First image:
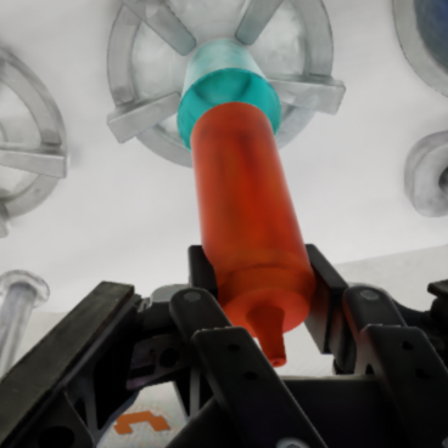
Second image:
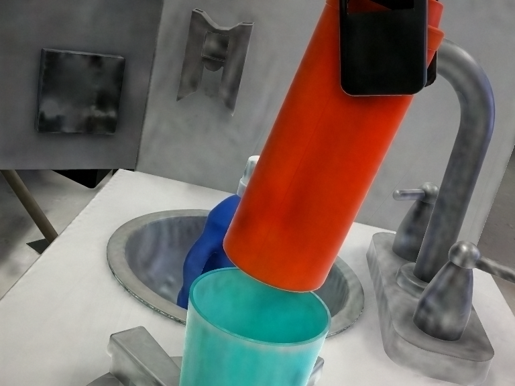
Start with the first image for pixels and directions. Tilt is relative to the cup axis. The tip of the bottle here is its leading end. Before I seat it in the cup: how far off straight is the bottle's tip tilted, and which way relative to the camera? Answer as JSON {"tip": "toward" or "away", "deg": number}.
{"tip": "toward", "deg": 8}

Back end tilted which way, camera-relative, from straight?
Away from the camera.

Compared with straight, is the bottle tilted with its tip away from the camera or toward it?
It's tilted with its tip toward the camera.
